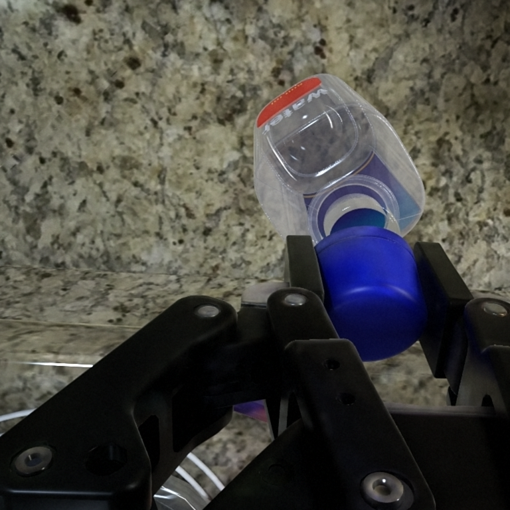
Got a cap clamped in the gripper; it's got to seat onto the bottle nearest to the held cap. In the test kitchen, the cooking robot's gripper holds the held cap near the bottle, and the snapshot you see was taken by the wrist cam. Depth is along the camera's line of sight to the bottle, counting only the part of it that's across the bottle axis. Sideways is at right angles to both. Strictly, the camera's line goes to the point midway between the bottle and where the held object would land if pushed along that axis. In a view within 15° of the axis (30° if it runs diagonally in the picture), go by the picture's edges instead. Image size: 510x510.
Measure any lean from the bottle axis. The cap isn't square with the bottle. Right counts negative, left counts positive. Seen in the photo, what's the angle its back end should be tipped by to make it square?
-9°

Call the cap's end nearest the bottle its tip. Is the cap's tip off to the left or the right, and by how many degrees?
The right, 9°

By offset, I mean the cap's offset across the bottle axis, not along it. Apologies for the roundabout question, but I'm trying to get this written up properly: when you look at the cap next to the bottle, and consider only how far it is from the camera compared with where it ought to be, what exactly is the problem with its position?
It's too close to the camera

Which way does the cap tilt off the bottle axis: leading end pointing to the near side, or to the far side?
near side

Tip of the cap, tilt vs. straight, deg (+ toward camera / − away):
18°
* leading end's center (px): [358, 266]
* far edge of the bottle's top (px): [375, 271]
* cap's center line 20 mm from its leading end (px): [367, 320]
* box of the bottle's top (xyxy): [323, 202, 400, 274]
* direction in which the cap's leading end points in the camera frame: [0.01, -0.67, 0.74]
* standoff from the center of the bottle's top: 27.8 mm
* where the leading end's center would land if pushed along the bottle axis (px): [345, 232]
